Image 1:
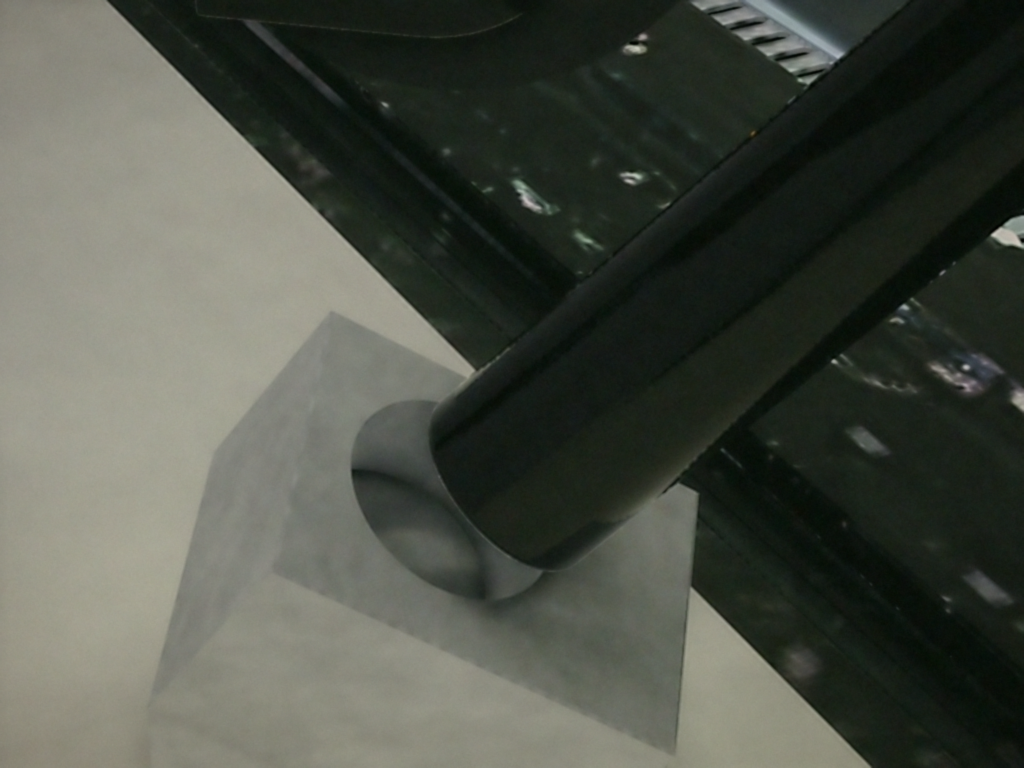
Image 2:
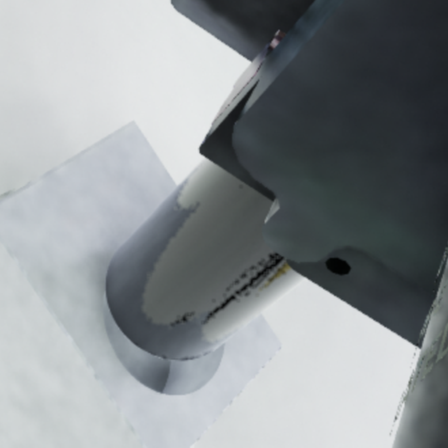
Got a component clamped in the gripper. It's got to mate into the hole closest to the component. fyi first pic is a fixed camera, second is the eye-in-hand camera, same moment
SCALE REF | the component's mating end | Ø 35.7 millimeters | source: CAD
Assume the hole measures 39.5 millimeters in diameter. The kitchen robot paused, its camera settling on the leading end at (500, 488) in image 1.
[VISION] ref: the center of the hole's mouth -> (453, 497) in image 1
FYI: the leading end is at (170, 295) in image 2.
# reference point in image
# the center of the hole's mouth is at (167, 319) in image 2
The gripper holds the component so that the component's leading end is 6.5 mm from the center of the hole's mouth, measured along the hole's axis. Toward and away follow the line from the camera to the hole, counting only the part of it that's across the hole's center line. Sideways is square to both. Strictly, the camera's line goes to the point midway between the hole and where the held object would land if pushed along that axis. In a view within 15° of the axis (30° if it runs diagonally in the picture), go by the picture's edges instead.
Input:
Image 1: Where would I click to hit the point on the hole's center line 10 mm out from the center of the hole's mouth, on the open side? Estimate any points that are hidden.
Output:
(483, 466)
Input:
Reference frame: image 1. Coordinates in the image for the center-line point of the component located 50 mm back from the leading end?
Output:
(714, 312)
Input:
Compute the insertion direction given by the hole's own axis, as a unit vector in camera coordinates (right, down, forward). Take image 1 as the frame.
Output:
[-0.51, 0.55, 0.66]
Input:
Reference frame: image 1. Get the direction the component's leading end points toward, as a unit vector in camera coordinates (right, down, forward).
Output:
[-0.68, 0.58, 0.44]
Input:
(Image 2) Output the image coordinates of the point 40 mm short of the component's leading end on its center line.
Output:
(240, 231)
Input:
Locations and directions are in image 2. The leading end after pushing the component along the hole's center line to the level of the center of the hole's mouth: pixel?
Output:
(154, 303)
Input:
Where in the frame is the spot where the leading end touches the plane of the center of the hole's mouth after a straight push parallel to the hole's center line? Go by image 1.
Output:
(481, 508)
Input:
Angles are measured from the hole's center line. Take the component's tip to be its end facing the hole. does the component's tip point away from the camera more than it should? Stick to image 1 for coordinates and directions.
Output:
no
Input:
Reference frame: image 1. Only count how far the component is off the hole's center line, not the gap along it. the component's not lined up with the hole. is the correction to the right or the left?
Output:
to the left
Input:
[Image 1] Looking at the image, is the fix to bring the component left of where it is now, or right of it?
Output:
The fix is to bring it left.
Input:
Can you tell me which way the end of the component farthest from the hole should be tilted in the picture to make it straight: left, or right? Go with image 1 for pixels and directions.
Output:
Left
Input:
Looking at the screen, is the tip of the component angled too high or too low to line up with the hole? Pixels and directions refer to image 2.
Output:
Too low
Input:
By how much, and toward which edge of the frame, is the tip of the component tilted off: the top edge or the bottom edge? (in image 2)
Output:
8.7° toward the bottom edge
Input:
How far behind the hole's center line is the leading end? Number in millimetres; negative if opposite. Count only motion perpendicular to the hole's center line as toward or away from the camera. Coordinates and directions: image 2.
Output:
-2
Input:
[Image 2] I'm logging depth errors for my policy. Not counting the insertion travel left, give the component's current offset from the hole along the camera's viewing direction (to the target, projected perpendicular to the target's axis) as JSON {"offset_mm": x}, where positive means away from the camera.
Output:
{"offset_mm": -2}
